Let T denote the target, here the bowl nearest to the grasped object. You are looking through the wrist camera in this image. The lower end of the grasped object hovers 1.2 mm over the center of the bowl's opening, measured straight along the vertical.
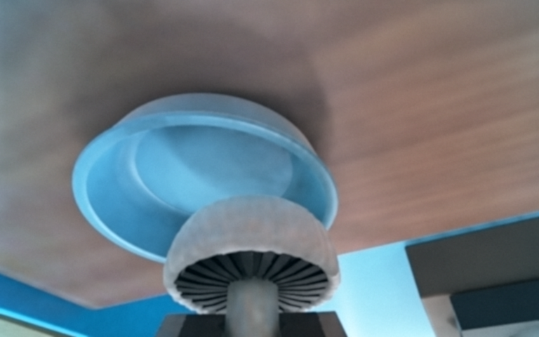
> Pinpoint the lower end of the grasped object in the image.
(253, 228)
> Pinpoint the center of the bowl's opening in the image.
(210, 214)
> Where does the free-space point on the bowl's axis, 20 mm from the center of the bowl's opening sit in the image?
(201, 282)
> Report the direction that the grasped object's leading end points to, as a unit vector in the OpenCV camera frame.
[-0.02, -0.73, 0.68]
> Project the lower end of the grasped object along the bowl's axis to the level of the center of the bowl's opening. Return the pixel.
(253, 224)
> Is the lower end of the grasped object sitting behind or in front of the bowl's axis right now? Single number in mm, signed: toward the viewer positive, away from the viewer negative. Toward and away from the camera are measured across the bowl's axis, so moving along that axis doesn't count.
-3.8
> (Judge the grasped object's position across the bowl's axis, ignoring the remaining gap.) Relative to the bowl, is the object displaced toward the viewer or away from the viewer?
Away from the viewer
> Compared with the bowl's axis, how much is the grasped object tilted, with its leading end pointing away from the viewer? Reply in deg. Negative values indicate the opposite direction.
1
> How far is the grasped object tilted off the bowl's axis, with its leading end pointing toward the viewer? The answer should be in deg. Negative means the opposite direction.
-1
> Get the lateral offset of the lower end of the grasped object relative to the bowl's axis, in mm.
13.4
